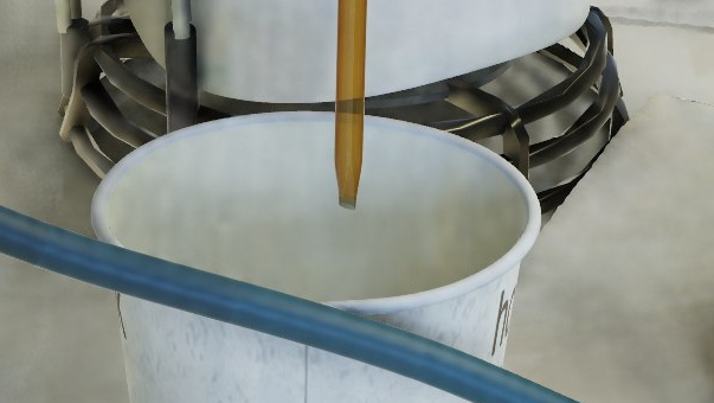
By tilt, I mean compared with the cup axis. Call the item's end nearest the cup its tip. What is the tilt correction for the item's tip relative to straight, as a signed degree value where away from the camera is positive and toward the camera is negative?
-2°
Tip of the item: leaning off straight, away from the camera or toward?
Away
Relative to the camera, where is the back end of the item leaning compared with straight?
Toward the camera
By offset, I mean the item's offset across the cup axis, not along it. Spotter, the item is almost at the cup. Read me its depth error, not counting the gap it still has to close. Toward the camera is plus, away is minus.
+11.6 mm
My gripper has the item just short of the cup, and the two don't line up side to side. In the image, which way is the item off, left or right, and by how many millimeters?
Right, 6.1 mm
